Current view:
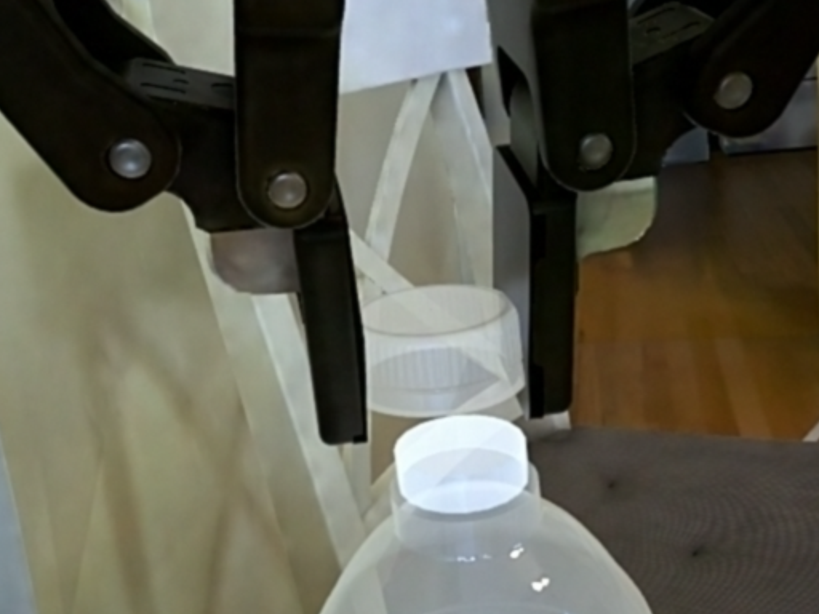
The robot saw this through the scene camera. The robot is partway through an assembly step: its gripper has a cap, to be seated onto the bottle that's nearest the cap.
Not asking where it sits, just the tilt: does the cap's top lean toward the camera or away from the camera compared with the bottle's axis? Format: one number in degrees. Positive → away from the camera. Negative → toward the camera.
0

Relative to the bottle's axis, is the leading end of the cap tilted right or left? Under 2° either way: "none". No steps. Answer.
none

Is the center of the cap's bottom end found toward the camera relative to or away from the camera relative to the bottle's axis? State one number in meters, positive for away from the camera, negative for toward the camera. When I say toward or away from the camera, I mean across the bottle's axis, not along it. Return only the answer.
-0.008

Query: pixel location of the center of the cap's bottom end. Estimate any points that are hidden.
[438, 378]

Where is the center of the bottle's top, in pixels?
[459, 443]

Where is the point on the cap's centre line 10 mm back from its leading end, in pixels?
[432, 317]

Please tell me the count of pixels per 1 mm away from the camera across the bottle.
2.8

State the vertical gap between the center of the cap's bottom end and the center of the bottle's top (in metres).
0.015 m

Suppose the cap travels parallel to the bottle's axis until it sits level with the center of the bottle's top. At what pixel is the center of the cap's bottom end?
[448, 468]

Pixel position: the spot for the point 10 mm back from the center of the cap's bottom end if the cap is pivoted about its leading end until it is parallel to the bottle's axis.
[431, 317]
